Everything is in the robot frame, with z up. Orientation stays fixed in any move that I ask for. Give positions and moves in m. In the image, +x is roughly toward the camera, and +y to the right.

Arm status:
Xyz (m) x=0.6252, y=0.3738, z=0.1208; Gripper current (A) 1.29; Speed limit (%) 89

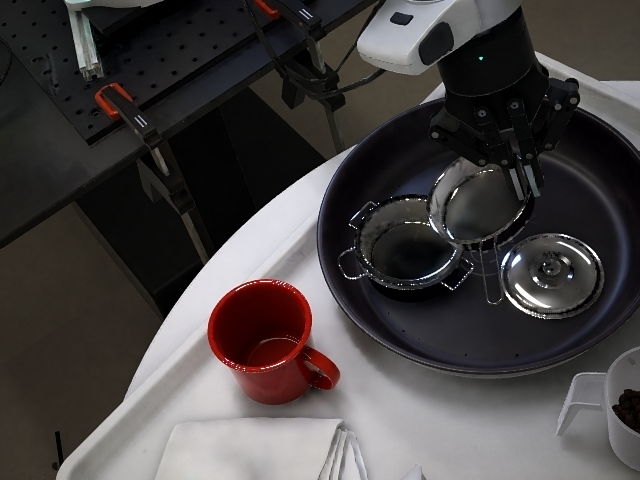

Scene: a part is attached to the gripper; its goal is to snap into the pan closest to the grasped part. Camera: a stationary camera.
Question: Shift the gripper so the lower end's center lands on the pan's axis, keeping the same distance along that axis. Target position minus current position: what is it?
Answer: x=-0.0024, y=-0.0020, z=0.0000
